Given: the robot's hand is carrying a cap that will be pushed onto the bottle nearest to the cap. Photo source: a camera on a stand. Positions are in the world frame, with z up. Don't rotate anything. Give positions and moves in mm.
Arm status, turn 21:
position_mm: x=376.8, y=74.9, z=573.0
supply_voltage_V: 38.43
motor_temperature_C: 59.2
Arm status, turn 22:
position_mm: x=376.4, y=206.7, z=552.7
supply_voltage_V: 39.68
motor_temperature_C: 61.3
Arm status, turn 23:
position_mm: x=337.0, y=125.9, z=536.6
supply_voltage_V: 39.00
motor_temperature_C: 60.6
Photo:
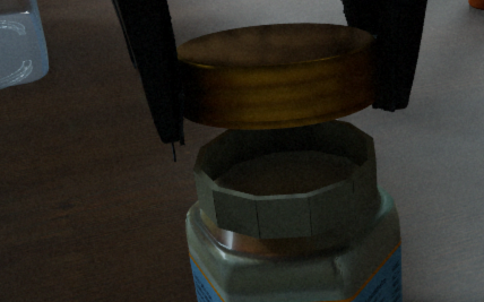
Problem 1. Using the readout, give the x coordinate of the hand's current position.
337.0 mm

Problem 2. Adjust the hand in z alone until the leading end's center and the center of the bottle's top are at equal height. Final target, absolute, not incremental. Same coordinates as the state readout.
x=337.0, y=125.9, z=529.7

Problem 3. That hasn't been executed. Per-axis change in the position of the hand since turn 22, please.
x=-39.4, y=-80.8, z=-16.1

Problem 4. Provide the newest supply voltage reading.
39.00 V
